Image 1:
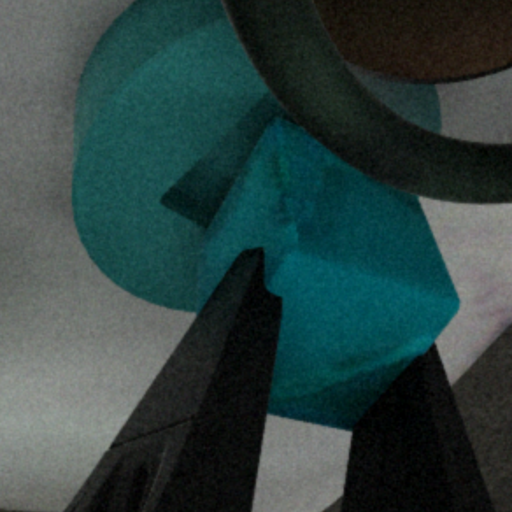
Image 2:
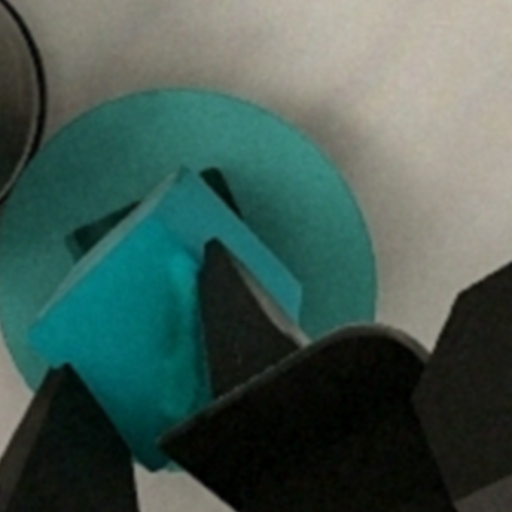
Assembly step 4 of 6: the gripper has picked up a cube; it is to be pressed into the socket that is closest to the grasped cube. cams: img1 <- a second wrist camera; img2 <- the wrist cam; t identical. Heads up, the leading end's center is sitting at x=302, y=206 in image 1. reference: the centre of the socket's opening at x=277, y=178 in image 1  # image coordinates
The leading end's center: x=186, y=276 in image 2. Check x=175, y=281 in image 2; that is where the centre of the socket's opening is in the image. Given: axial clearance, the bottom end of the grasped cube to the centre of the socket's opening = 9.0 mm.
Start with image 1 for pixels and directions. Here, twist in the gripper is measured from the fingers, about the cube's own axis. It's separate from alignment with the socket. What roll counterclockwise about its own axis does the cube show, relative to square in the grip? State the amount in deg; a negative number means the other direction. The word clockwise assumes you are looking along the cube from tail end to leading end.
6
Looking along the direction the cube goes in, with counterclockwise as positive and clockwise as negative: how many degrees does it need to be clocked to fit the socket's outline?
-18°
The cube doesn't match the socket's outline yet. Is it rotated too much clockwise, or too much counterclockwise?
It's rotated too much counterclockwise.
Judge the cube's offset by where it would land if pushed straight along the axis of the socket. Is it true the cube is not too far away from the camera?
No
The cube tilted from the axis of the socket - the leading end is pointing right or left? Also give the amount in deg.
right, 8°
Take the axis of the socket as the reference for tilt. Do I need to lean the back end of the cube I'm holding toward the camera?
No.
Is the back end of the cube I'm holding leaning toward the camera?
Yes.
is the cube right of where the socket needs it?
yes
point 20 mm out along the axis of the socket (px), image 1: x=301, y=235
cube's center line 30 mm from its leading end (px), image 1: x=324, y=305
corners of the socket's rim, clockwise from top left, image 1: x=152, y=199, x=286, y=74, x=385, y=160, x=270, y=265
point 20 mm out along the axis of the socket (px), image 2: x=166, y=299
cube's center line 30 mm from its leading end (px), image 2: x=154, y=326
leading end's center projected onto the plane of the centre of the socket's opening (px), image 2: x=189, y=269
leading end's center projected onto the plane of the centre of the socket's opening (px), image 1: x=291, y=182
